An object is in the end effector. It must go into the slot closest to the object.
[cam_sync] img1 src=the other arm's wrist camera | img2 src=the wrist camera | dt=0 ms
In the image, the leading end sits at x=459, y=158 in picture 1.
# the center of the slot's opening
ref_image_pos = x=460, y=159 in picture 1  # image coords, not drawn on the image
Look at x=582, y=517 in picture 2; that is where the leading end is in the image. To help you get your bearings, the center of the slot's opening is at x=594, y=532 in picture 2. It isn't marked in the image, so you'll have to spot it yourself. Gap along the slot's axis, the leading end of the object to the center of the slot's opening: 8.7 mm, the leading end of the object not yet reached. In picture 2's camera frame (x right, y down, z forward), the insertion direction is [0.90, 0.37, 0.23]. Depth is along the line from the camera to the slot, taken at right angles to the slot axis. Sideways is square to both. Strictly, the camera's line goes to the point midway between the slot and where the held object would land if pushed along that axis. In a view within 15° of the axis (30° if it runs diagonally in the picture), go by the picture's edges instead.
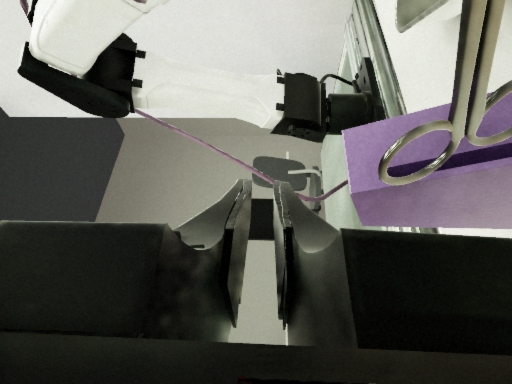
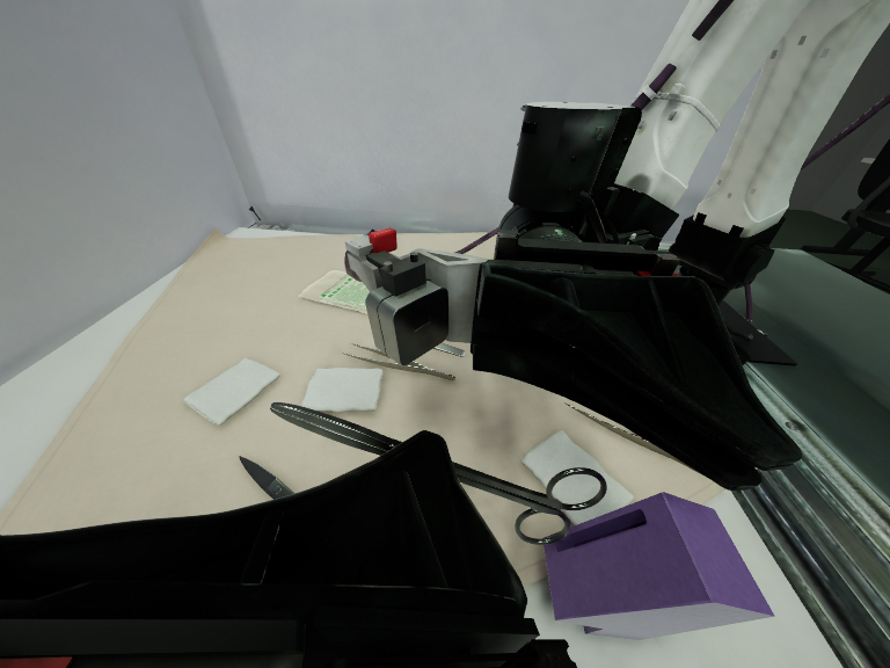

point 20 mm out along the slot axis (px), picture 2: x=563, y=524
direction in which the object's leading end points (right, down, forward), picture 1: [0.42, 0.44, 0.79]
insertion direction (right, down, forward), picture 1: [0.42, 0.49, 0.76]
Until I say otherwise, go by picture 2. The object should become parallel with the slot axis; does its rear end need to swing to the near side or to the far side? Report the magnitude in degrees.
1.2° to the near side
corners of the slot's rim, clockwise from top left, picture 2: x=554, y=539, x=641, y=508, x=647, y=523, x=556, y=552
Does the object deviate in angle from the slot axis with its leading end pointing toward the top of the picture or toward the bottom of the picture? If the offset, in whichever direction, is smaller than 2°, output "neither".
down
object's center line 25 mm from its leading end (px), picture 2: x=542, y=502
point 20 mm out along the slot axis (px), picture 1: x=465, y=126
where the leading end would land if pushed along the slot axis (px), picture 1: x=457, y=171
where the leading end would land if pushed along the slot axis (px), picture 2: x=595, y=520
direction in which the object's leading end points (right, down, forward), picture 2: [0.89, 0.41, 0.19]
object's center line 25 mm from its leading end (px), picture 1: x=466, y=114
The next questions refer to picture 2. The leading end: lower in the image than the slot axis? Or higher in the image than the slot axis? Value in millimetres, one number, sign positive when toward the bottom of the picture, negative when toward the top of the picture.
-5
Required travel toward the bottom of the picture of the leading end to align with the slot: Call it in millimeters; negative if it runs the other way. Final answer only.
5
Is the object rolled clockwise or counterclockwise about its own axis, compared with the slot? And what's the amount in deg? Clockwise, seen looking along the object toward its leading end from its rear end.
17.8° counterclockwise
